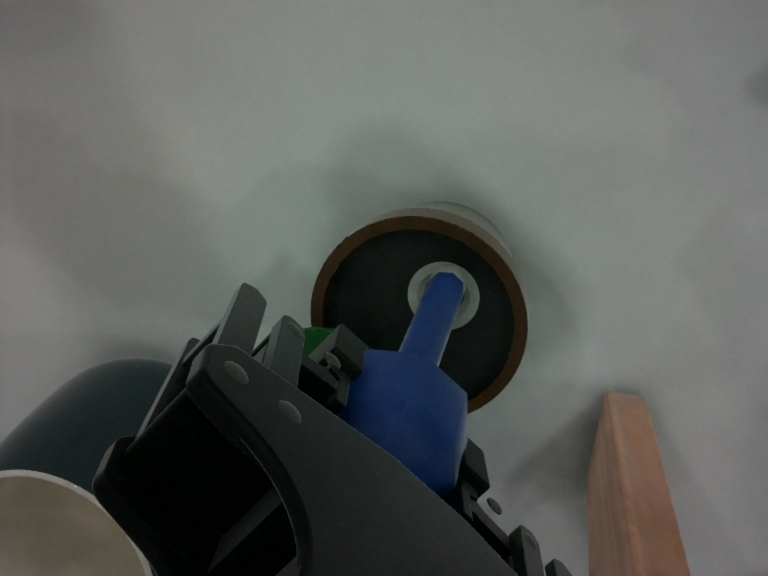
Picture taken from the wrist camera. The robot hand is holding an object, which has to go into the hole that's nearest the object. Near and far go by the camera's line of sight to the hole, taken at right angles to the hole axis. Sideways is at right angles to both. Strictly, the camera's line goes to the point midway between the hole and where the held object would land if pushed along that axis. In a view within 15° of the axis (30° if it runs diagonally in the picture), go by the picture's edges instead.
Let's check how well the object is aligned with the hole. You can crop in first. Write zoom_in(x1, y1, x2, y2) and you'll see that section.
zoom_in(360, 190, 510, 340)
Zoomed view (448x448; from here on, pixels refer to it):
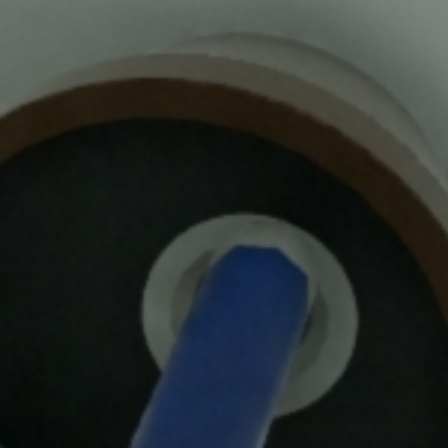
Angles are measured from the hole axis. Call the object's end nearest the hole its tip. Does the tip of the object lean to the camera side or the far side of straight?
It leans to the camera side, by 11°.
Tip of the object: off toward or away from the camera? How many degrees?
Toward, 11°
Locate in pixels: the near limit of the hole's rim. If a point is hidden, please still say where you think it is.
(276, 253)
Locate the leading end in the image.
(270, 258)
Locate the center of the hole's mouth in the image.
(248, 318)
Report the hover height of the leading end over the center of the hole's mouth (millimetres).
1.3
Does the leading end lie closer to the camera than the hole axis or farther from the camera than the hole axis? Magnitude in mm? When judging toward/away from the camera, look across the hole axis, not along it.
7.3 mm closer
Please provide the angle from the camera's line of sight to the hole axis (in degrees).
21
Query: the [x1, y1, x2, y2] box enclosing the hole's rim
[176, 247, 322, 386]
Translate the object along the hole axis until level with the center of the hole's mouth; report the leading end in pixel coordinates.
(272, 254)
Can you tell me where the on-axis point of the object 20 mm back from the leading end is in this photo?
(231, 358)
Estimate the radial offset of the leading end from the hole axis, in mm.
7.3
